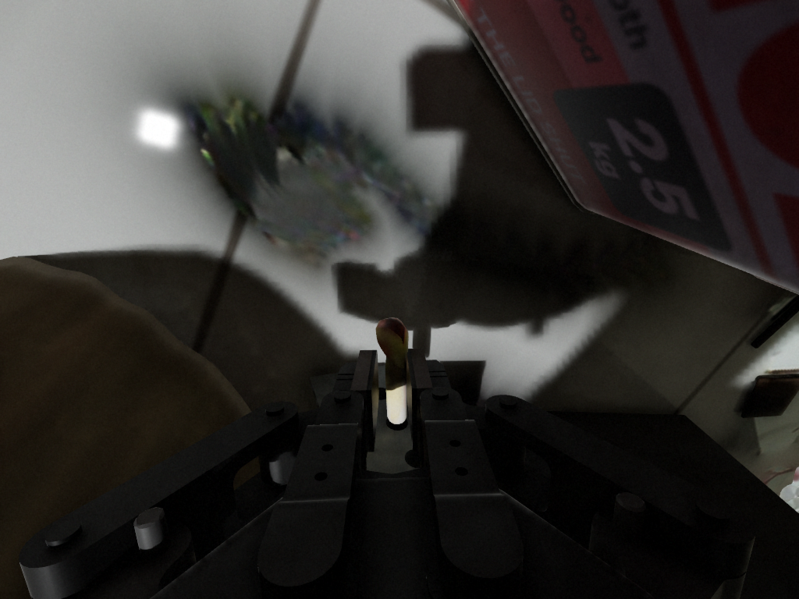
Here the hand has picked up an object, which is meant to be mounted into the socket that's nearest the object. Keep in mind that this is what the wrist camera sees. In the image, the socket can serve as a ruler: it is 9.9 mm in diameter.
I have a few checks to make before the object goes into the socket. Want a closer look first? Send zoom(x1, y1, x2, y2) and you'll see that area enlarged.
zoom(350, 350, 470, 470)
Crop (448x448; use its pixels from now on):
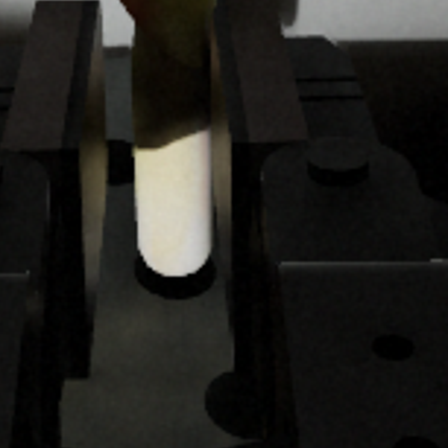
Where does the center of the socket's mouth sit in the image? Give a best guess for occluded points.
(174, 270)
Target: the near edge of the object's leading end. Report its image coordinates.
(173, 281)
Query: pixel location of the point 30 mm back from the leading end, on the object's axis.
(170, 74)
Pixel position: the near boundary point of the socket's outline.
(171, 299)
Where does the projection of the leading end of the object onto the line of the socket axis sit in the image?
(176, 254)
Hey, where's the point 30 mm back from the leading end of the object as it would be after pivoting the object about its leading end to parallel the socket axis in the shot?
(198, 41)
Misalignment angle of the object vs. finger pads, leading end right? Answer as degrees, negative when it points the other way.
0
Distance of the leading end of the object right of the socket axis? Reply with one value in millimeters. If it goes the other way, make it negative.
-0.1
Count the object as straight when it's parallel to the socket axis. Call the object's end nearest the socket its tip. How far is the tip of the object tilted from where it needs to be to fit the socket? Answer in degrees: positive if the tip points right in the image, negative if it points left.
+5°
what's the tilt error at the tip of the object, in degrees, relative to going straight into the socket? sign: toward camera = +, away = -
-12°
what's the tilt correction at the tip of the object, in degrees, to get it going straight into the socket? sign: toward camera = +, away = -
+12°
